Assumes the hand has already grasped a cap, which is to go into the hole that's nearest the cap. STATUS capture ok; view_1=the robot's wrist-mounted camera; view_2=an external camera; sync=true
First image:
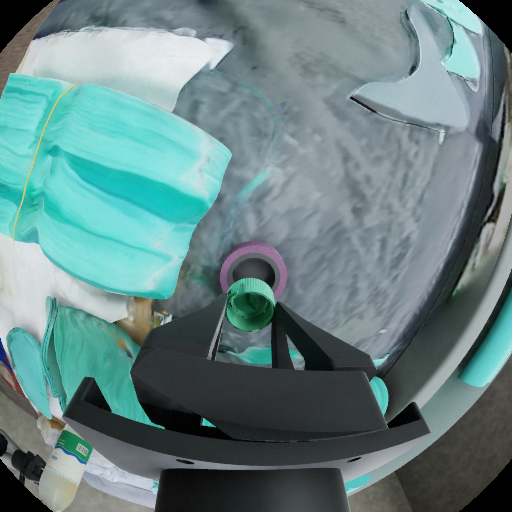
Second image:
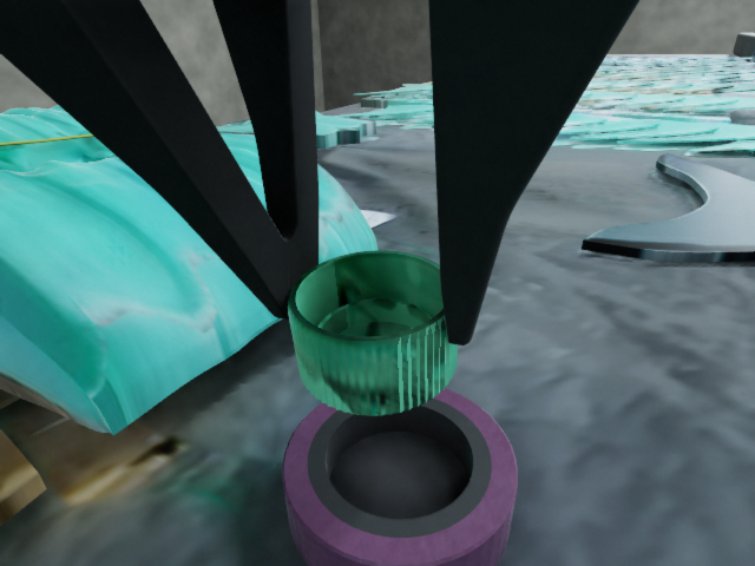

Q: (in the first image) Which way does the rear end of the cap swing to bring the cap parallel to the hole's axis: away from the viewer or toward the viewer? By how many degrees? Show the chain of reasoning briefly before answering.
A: Leading end at [249, 297]
10 mm back along its center line: [250, 306]
If it were straight, that would be at [250, 305]
The difference has a component of 0.9 px away from the viewer
At about 1.36 px/mm, that's 0.9 / 1.36 = 0.7 mm
Its rear end leans asin(0.7 / 10) = 4° that way, so its leading end points toward the viewer
=> Toward, 4°

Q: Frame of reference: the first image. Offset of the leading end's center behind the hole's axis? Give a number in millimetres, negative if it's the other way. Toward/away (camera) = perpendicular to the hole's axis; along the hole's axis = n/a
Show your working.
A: The first image: leading end at [249, 297], hole at [253, 278]
The second image: leading end at [377, 360], hole at [398, 453]
Let g be the gap along the axis, d the offset away from the first image's camera, and s the offset to the right in the first image
s ≈ -4.3 mm
In the first image it looks 12.5 mm out along the axis: 0.4 g + 0.92 d + 0.03 s = 12.5
In the second image it looks 17.6 mm out along the axis: 0.68 g - 0.73 d + 0.02 s = 17.6
Solving: g = 27.8 mm, d = 1.6 mm
=> 1.6

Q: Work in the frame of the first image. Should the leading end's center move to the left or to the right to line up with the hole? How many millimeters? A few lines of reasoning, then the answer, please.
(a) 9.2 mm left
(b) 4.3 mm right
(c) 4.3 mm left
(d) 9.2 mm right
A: Leading end at [249, 297], hole at [253, 278]
Gap along the axis ≈ 27.8 mm
Pushed straight in, it lands at [248, 281]
Its miss has a component of 5.5 px to the left
Scale that way ≈ 1.28 px/mm
Offset = 5.5 / 1.28 = 4.3 mm
=> b
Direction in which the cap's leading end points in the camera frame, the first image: [-0.04, -0.37, 0.93]
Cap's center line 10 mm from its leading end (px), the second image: [374, 320]
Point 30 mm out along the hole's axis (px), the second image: [398, 346]
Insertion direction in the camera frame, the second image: [0.02, 0.88, 0.47]
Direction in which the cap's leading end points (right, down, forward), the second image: [0.06, 0.85, 0.52]
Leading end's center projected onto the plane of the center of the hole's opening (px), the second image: [380, 458]
